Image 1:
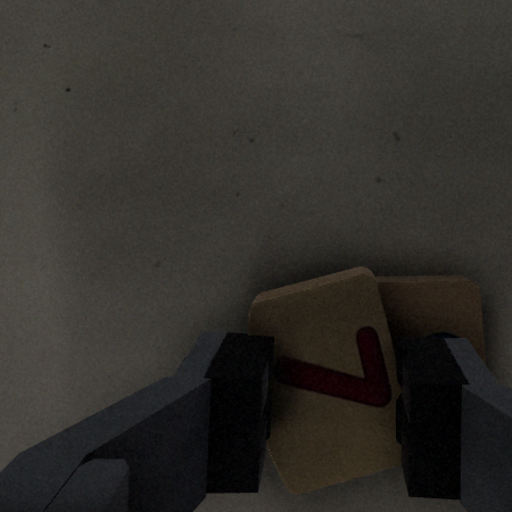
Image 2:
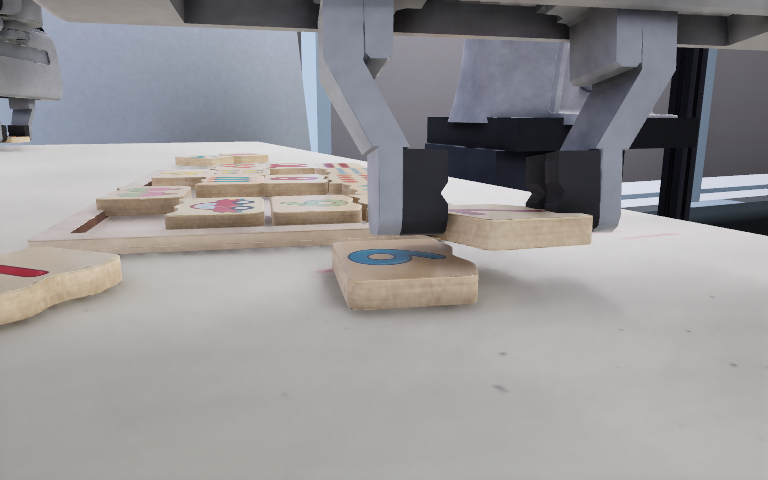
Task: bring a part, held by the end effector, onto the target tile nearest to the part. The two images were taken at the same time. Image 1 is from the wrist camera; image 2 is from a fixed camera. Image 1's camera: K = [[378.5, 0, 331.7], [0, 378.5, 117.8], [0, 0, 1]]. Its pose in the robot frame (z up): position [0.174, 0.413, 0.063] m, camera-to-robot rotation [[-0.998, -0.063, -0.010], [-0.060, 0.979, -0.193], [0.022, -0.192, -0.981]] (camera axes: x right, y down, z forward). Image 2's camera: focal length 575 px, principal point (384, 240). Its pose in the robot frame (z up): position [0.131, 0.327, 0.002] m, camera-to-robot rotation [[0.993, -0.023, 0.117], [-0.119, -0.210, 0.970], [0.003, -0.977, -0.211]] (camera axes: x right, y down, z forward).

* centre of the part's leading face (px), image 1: (327, 366)
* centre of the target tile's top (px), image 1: (423, 367)
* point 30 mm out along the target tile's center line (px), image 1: (478, 463)
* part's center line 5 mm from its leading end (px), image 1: (327, 379)
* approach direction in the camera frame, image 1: [-0.02, 0.19, 0.98]
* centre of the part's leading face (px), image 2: (495, 236)
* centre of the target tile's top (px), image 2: (401, 256)
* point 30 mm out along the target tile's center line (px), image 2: (402, 118)
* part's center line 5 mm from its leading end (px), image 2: (496, 214)
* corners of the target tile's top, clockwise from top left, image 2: (329, 241), (439, 237), (490, 274), (348, 281)
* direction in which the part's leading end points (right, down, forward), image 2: [-0.01, 0.99, 0.13]
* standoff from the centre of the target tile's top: 4.2 mm
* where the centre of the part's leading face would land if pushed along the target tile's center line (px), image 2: (494, 254)
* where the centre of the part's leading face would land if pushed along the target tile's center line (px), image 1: (327, 357)
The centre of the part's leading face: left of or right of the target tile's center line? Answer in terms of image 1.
left
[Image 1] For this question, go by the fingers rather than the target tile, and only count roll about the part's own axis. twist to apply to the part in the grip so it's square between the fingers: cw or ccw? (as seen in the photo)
cw
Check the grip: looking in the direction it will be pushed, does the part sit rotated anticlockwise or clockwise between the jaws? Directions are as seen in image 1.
It sits rotated anticlockwise between the jaws.
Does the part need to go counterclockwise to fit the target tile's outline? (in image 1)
No
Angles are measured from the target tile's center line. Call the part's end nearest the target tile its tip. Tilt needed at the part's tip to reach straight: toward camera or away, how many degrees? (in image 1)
Away, 4°
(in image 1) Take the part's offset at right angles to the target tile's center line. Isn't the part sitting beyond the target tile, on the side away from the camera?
No
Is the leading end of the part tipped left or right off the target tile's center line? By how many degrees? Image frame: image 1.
right, 2°
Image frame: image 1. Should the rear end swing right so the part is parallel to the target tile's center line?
yes
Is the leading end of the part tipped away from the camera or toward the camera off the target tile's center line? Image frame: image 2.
toward
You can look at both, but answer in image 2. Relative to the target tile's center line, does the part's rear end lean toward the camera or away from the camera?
away
